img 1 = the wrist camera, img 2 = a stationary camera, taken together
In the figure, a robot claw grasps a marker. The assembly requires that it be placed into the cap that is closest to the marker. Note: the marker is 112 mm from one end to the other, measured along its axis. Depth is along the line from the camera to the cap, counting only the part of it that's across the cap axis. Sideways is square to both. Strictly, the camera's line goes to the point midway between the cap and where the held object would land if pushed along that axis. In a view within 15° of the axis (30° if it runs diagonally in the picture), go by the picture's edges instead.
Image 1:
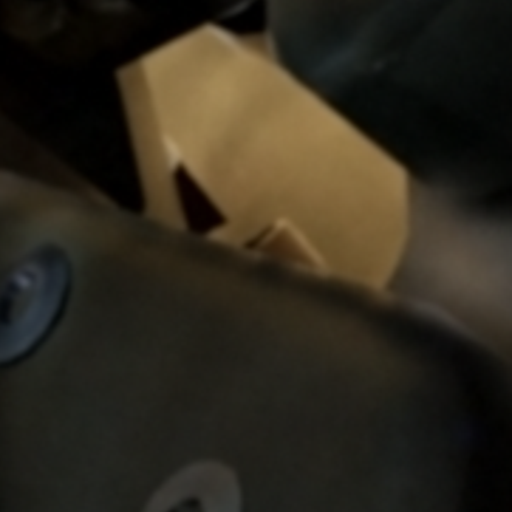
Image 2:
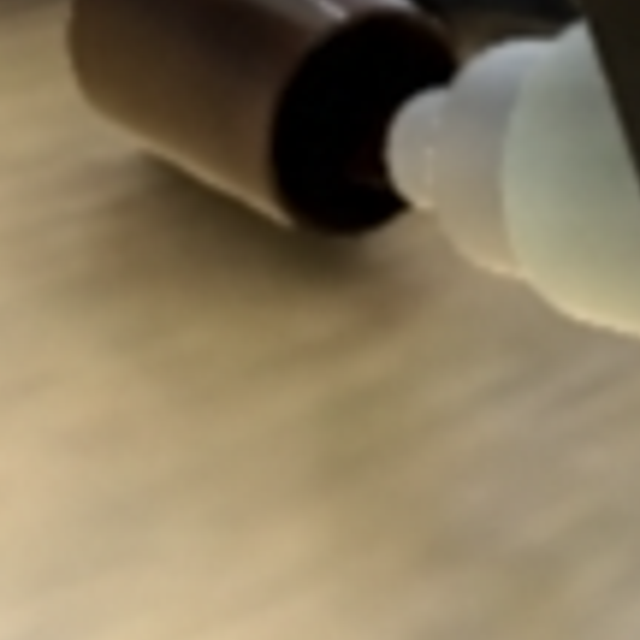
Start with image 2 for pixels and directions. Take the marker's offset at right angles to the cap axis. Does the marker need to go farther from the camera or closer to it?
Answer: Farther from the camera, by 1.4 mm.
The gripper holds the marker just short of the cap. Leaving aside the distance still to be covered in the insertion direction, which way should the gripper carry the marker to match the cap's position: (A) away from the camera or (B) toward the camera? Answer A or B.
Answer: A
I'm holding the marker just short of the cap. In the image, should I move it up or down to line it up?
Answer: up
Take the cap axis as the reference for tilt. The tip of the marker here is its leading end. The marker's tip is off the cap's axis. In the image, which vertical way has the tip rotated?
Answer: Down
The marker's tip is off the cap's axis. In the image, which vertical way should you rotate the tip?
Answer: Up
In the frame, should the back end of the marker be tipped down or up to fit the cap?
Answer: down
